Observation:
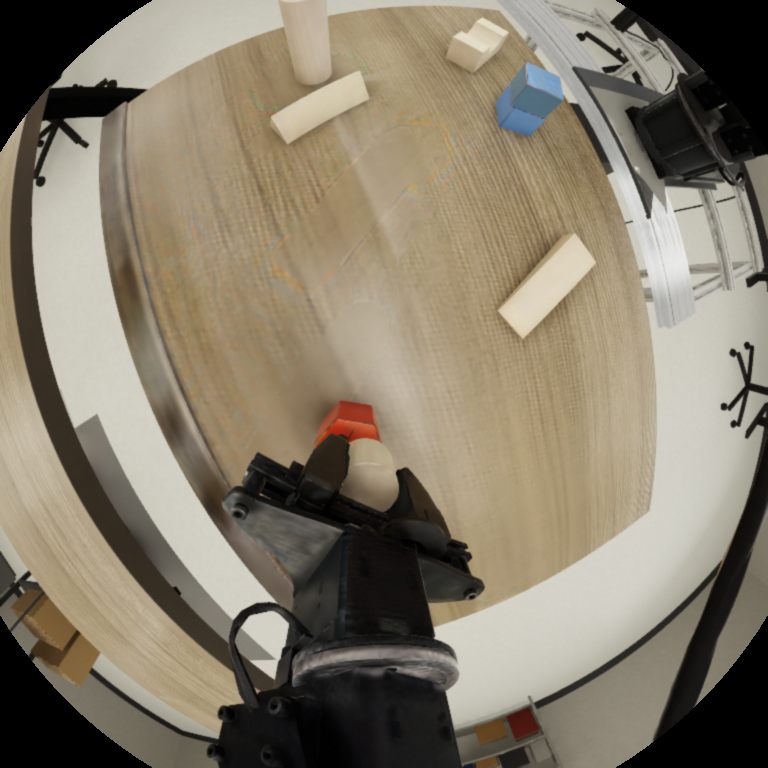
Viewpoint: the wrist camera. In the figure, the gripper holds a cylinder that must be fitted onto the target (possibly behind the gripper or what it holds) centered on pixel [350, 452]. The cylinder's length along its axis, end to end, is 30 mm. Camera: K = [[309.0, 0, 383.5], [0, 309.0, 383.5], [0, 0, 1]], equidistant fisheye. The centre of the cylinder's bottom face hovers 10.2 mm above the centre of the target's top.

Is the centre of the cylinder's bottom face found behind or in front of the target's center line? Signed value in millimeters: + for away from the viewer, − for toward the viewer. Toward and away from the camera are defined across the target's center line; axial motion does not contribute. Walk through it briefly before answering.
Leading end at [364, 462], target at [350, 452]
Gap along the axis ≈ 10.2 mm
Pushed straight on, it lands at [364, 455]
Its miss has a component of 3.2 px away from the viewer
Scale that way ≈ 1.59 px/mm
Offset = 3.2 / 1.59 = 2.0 mm
Answer: 2.0

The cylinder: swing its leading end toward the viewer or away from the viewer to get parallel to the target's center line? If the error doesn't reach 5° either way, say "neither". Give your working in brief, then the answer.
If it were straight, the cylinder would be seen about 26° from end-on
It's seen about 26° from end-on
Its back end leans 26 - 26 = 0°
Answer: neither

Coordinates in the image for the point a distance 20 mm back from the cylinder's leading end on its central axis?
[366, 480]

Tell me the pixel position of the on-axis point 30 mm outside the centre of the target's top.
[349, 476]

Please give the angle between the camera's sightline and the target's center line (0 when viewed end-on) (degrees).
24
